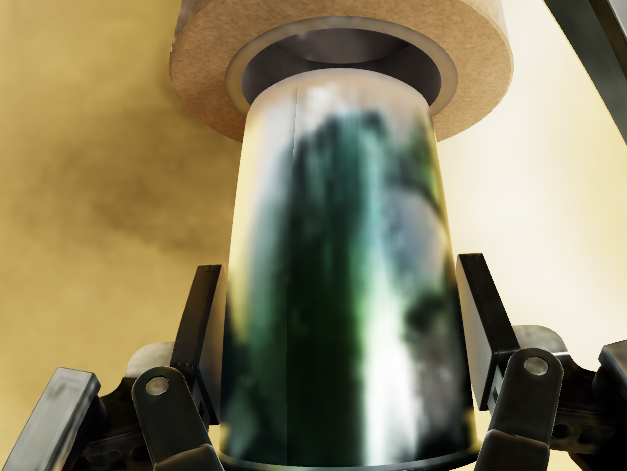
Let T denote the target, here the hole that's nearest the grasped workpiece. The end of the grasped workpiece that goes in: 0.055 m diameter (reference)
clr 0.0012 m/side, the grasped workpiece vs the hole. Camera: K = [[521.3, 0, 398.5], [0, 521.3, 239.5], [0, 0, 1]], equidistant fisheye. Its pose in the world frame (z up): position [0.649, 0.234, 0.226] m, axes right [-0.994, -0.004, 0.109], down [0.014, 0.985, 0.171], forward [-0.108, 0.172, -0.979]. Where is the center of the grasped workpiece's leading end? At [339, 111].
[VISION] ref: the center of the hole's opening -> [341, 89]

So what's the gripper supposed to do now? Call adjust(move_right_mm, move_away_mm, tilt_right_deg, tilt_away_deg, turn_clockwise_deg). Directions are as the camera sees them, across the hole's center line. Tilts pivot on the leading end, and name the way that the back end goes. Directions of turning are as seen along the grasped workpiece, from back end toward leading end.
adjust(0.4, 0.1, 0, -1, 0)
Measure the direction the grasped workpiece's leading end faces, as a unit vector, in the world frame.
[0.01, -0.91, -0.41]
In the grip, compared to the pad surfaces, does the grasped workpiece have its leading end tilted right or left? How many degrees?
1° right
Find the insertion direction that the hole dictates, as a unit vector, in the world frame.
[0.00, -0.90, -0.43]
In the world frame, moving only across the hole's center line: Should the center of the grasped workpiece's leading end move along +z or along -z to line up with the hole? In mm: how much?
0.0 mm
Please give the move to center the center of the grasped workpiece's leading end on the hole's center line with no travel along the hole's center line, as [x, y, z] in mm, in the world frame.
[-0.4, 0.0, 0.0]
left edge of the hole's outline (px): [242, 91]
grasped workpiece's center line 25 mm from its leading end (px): [340, 195]
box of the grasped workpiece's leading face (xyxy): [253, 64, 425, 147]
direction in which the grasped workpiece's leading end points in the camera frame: [-0.05, -0.97, 0.25]
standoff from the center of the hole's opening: 7.2 mm
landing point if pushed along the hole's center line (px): [339, 89]
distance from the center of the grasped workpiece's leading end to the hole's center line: 0.4 mm
